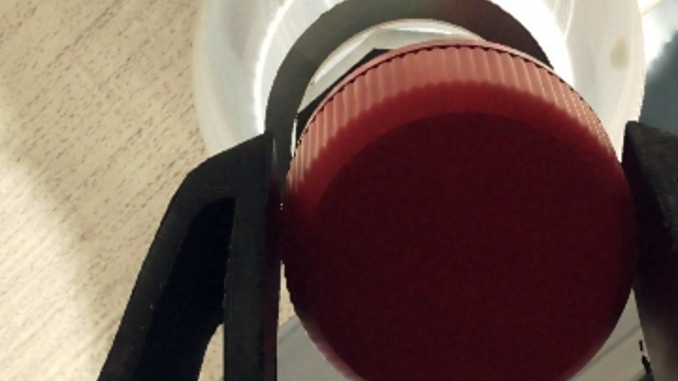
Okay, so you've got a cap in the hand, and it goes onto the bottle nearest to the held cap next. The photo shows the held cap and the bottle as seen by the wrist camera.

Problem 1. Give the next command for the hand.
Swing the cap's back end 2° to the left and 3° toward the top of the picture, pivoting on its leading end. Move the cap 3.5 mm to the left and 1.1 mm toward the top of the picture. Then slide it straight on.
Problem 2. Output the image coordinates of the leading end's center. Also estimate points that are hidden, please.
(450, 202)
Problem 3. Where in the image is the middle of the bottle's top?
(414, 173)
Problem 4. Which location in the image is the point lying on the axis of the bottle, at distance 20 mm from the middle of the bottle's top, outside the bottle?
(412, 230)
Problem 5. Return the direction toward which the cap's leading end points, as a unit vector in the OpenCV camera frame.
[0.01, -0.39, 0.92]
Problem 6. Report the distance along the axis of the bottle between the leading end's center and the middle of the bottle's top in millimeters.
Unclear from nearly end-on: roughly 4 to 18 mm. A look from the side would help.
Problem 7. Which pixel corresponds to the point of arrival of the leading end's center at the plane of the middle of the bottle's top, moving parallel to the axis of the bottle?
(449, 184)
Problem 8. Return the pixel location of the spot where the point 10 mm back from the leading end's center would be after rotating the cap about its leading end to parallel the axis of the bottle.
(452, 232)
